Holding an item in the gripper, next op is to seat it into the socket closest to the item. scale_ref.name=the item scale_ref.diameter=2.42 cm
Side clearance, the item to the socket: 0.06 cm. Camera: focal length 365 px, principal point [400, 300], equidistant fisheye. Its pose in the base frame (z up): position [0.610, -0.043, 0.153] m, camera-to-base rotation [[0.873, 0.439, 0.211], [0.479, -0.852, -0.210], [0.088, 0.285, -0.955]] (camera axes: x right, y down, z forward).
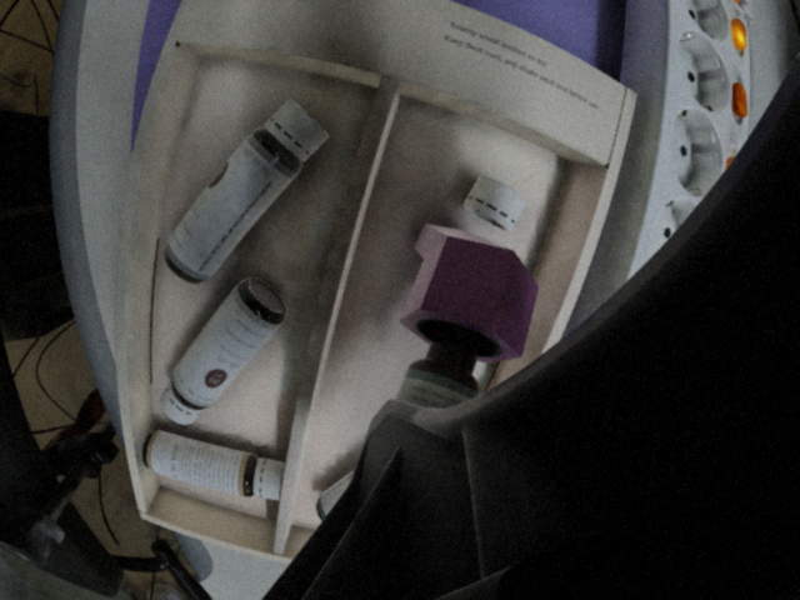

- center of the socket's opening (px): [458, 339]
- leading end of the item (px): [453, 352]
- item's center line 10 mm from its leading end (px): [442, 381]
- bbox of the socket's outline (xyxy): [419, 321, 498, 356]
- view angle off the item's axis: 75°
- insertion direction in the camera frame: [0.35, -0.87, 0.34]
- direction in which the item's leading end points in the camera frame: [0.36, -0.87, 0.34]
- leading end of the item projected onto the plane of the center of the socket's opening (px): [456, 344]
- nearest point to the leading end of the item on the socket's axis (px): [455, 348]
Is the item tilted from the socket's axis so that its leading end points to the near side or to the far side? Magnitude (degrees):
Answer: 0°
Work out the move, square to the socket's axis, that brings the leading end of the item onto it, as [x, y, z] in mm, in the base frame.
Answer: [-2.2, 2.9, 4.5]
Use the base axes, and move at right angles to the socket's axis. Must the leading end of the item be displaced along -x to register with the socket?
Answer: yes
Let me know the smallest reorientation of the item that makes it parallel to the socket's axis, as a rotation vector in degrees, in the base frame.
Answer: [0, 0, 1]
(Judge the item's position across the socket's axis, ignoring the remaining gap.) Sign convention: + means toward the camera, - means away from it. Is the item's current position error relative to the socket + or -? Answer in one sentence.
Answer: The error is -.
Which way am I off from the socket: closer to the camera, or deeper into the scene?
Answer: Deeper into the scene.
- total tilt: 1°
